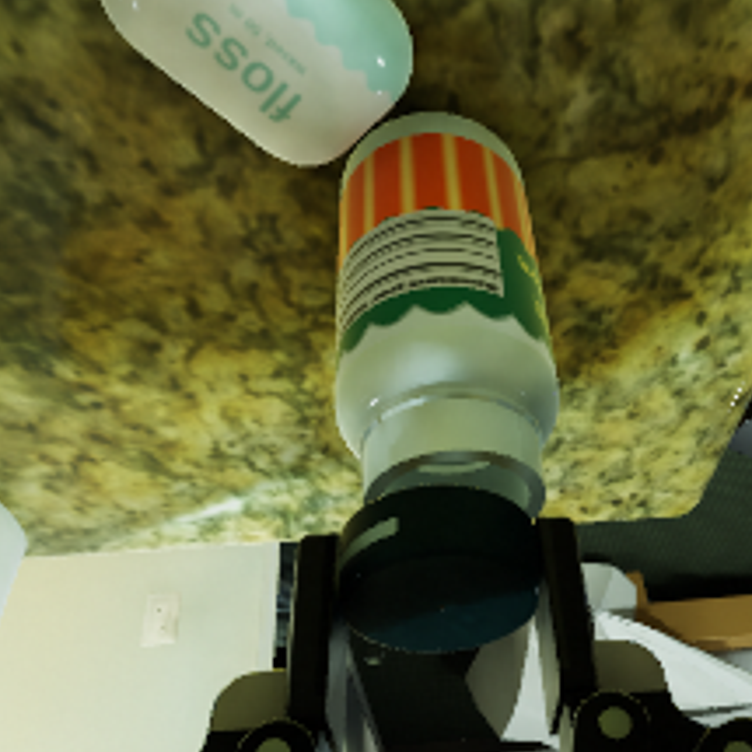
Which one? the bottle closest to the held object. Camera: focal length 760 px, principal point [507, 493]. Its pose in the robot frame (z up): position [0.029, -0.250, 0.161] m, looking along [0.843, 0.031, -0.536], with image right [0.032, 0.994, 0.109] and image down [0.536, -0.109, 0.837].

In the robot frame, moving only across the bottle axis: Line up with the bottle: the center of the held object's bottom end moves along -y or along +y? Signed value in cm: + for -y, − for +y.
-0.42

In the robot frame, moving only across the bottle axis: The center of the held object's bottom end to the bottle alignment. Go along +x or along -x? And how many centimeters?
0.19 cm -x

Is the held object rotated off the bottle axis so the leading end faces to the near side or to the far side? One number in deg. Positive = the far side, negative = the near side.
6

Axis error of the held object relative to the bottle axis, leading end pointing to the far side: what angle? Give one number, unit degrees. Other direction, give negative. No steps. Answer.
6

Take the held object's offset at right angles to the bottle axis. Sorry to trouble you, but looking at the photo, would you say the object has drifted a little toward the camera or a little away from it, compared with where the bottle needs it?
away

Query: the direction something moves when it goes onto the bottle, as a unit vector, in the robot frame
[0.00, 0.00, -1.00]

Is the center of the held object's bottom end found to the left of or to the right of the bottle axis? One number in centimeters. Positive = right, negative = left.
-0.41

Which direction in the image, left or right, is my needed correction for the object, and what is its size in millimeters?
Right, 4.1 mm

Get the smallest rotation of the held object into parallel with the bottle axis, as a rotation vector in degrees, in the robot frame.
[-1, 6, 0]

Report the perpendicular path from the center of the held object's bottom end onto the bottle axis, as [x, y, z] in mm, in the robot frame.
[-1.9, 4.2, 0.0]

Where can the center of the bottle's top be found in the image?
[455, 504]

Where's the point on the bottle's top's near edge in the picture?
[452, 449]

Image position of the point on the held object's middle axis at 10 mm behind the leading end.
[440, 587]

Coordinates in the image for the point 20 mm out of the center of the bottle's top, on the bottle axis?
[463, 591]

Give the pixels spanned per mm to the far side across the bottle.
2.5

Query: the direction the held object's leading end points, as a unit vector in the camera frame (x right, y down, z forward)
[-0.09, -0.78, 0.62]

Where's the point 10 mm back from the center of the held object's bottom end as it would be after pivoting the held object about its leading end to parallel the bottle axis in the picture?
[442, 590]

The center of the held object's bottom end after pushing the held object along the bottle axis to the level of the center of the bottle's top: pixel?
[436, 511]
